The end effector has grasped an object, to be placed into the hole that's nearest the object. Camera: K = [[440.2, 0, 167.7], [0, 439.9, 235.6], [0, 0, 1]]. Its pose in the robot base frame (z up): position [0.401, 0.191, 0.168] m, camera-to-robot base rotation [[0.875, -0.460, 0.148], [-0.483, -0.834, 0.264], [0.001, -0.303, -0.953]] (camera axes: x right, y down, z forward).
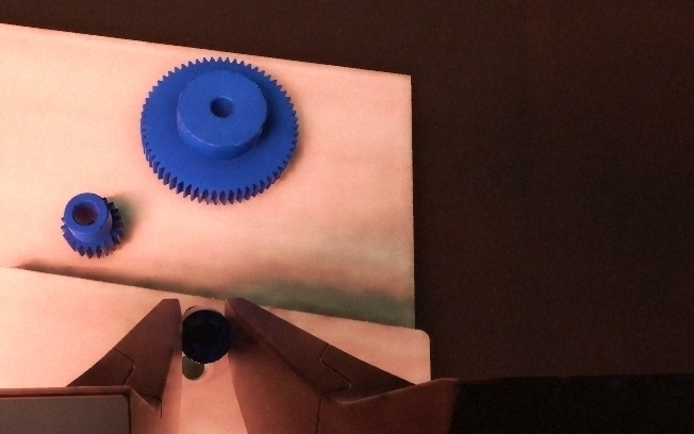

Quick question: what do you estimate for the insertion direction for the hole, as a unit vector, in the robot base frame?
[0.00, 0.00, -1.00]
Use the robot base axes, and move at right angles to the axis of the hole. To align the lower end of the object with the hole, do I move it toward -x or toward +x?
-x
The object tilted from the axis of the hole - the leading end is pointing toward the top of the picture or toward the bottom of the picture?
up
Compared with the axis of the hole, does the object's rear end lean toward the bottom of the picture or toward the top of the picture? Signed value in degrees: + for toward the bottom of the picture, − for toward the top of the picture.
+15
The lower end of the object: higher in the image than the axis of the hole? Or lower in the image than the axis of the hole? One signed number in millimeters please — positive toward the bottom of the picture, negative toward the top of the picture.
-13
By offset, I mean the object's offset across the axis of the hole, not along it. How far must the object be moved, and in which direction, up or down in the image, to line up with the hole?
13 mm down
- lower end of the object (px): (195, 319)
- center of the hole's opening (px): (194, 365)
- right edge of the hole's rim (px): (208, 365)
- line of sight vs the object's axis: 9°
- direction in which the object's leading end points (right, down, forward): [-0.02, 0.04, 1.00]
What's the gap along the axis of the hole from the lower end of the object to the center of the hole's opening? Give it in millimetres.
Unclear from nearly end-on: probably 5 to 21 mm. A side view would settle it.
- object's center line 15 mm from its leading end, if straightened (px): (199, 312)
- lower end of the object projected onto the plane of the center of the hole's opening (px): (192, 325)
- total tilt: 15°
